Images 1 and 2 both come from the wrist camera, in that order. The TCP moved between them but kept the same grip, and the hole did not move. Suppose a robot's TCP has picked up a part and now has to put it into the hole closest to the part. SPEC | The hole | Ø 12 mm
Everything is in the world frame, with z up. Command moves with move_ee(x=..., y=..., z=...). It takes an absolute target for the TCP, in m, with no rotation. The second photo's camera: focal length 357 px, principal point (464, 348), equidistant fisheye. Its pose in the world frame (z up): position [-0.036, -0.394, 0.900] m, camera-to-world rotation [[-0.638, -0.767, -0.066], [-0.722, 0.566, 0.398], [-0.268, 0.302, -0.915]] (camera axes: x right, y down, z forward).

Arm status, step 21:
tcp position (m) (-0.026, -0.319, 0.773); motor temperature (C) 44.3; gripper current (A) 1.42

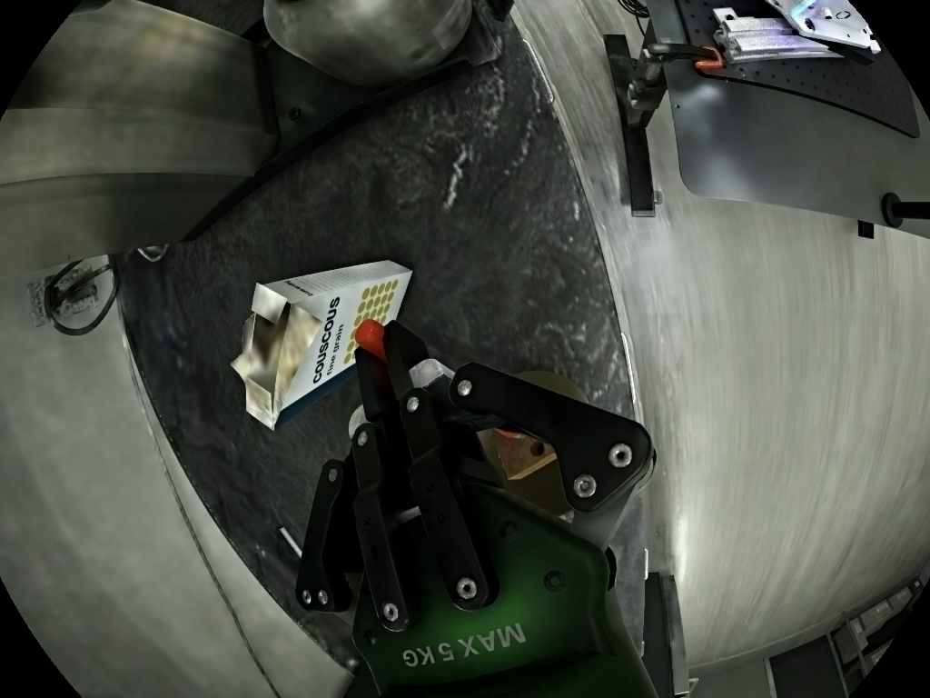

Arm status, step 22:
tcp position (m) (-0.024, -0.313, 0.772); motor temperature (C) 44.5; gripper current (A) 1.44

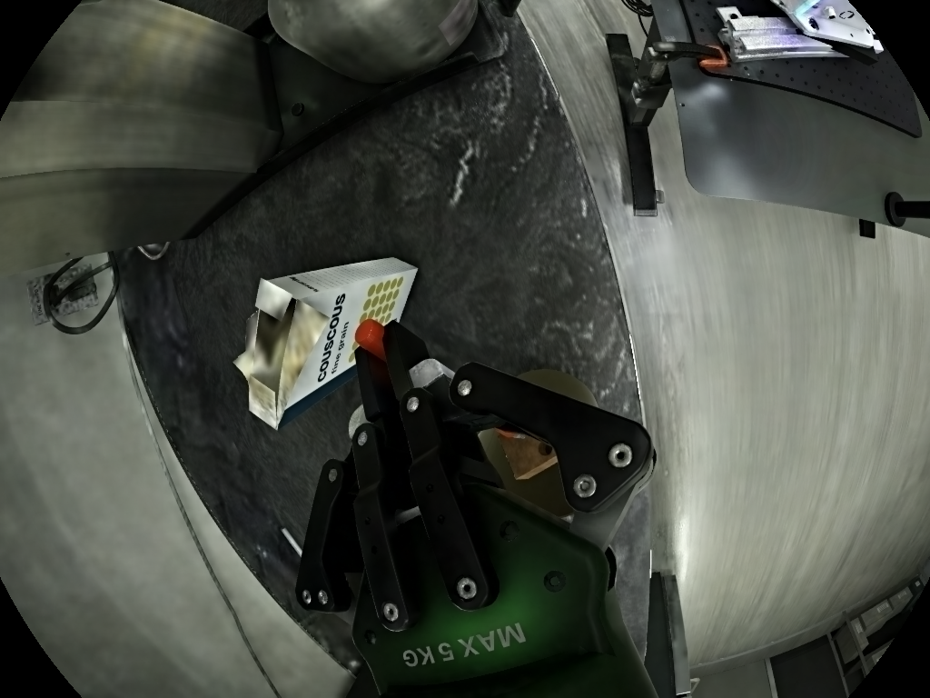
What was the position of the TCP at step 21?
(-0.026, -0.319, 0.773)
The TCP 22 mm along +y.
move_ee(x=-0.024, y=-0.291, z=0.772)
